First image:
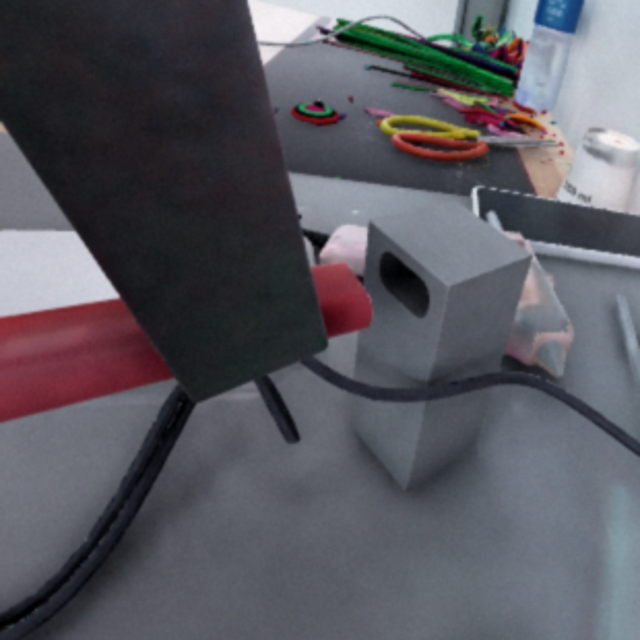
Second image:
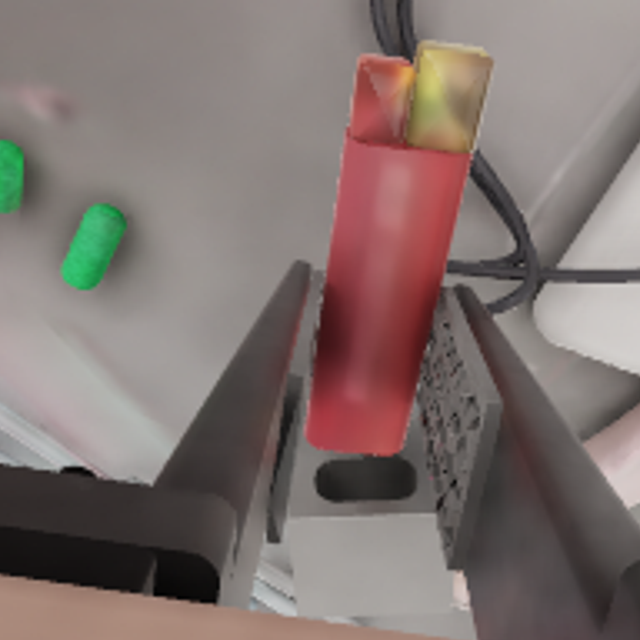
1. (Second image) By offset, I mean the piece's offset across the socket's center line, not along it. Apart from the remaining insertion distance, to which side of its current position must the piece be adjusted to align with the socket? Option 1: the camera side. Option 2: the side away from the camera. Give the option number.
2

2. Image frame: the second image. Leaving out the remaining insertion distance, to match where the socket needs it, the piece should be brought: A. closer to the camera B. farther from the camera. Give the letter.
B

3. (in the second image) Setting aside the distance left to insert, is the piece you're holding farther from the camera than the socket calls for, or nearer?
Nearer

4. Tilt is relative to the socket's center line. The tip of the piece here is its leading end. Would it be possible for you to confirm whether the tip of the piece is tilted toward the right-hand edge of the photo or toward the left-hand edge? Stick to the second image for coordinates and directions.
It is tilted toward the left-hand edge.

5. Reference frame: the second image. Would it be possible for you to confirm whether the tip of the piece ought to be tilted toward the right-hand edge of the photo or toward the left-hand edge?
It ought to be tilted toward the right-hand edge.

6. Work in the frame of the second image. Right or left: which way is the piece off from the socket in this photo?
It's off to the left.
